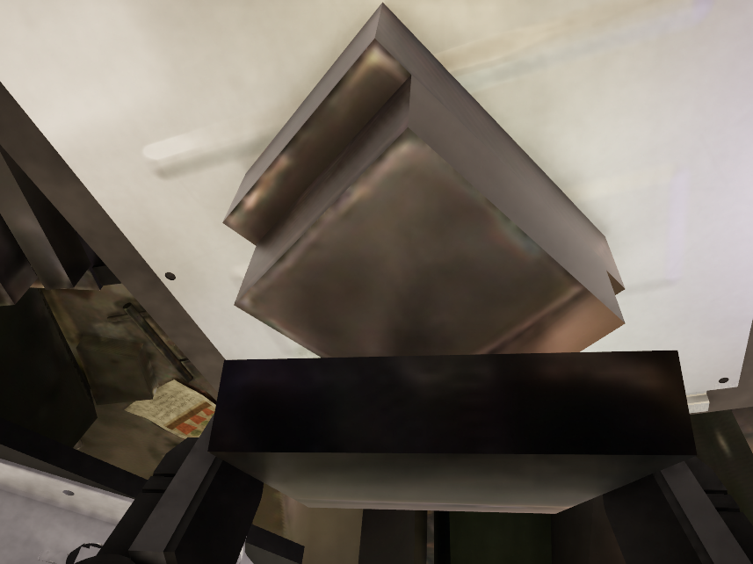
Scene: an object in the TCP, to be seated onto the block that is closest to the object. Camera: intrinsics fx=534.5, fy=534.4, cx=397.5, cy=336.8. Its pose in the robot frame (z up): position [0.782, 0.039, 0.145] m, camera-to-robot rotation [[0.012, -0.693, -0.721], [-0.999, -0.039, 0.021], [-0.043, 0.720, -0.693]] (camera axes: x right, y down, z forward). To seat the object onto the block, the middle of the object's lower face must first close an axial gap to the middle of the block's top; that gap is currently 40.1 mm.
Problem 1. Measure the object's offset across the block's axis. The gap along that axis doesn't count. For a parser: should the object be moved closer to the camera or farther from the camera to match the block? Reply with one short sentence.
It should be moved farther from the camera.
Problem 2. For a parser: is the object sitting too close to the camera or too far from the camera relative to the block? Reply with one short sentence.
It is too close to the camera.
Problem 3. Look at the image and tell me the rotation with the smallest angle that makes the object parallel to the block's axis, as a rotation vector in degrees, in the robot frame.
[0, 20, 0]
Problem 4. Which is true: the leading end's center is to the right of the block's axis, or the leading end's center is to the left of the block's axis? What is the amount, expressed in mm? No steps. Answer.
0 mm
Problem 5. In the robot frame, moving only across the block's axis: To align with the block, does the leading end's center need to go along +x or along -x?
-x
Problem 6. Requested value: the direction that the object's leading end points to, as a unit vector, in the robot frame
[0.35, 0.01, -0.94]
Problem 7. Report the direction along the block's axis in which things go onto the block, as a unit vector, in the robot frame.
[0.00, 0.00, -1.00]
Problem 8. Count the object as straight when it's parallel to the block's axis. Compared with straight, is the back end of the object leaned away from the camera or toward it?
Away from the camera
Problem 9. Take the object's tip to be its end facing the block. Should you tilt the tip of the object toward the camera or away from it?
away
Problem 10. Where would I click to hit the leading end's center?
[433, 420]
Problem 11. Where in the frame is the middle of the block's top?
[434, 319]
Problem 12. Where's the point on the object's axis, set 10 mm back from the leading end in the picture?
[432, 463]
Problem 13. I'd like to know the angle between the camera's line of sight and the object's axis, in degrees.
75
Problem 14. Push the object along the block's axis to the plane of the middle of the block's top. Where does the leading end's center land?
[432, 302]
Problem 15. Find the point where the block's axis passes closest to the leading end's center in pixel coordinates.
[435, 436]
